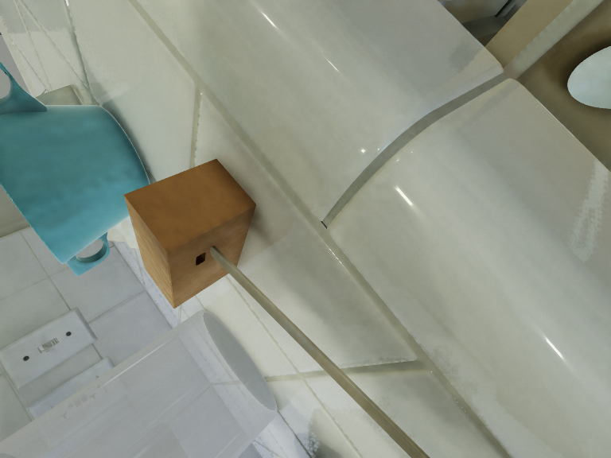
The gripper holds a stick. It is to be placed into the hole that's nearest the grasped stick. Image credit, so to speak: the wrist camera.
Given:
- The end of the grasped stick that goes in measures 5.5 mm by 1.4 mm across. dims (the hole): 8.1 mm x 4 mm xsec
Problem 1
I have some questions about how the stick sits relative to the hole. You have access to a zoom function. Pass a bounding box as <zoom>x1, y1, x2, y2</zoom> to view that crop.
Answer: <zoom>160, 210, 290, 340</zoom>
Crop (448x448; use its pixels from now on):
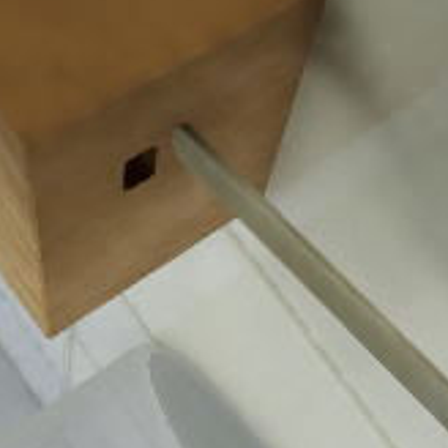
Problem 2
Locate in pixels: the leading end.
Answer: [177, 134]
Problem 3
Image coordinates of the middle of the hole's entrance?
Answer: [140, 168]
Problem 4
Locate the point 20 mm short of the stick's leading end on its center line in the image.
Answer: [298, 254]
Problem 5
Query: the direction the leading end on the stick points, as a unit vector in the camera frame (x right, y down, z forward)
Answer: [-0.72, -0.58, 0.38]
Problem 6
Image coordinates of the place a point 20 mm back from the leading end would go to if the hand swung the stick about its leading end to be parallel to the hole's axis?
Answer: [291, 277]
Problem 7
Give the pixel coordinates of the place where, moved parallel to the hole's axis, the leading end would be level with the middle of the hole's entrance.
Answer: [173, 129]
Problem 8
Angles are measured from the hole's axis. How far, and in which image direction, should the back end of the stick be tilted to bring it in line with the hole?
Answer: 5° to the left
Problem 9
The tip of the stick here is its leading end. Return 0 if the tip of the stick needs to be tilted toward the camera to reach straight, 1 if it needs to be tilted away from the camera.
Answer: 0
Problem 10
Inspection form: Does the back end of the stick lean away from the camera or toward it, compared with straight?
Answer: The back end leans 12° toward the camera.
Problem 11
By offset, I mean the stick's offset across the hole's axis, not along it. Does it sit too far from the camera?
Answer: No.
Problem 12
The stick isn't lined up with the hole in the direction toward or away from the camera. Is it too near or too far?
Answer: Too near
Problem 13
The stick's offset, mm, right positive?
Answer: 5.2 mm
